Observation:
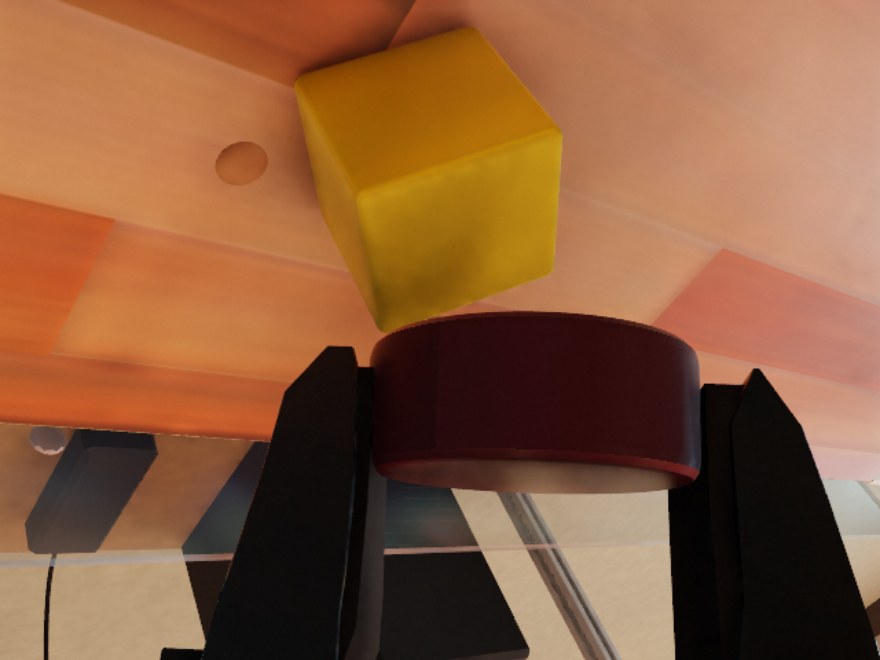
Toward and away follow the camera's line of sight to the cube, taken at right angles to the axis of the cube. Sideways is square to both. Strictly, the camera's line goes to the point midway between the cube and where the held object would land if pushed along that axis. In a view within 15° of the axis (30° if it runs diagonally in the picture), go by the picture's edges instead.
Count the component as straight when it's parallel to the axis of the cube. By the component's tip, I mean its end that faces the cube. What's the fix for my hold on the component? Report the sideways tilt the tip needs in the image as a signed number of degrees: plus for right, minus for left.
-32.1°
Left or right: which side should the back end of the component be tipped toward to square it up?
Right
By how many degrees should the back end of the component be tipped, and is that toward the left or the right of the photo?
32.1°, toward the right.
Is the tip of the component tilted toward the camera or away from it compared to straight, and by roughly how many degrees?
Toward the camera, 15.8°
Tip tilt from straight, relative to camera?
15.8° toward the camera.
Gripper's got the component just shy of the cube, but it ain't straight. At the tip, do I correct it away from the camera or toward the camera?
Away
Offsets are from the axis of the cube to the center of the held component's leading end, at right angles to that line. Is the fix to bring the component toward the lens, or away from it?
Toward the lens, 2.5 mm.
